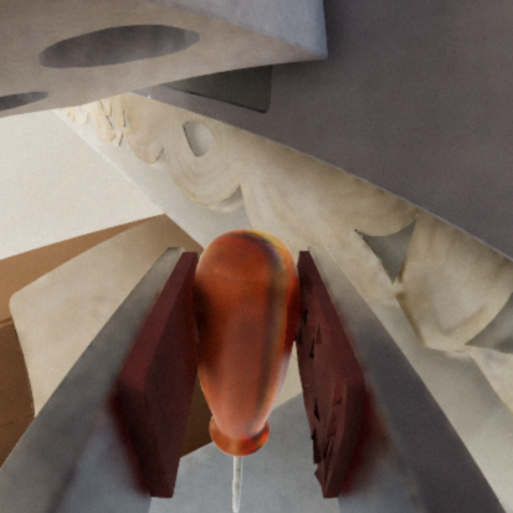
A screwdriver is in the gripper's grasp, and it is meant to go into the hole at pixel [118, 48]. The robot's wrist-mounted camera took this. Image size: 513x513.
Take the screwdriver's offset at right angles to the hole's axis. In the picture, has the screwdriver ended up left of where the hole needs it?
No
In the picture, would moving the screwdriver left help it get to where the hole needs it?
Yes
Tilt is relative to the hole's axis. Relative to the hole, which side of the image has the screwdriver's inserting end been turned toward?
Right
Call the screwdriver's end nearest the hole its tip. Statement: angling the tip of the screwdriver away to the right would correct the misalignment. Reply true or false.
false
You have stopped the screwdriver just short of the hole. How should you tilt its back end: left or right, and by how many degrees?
Right, 4°
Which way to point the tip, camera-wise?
Away from the camera.
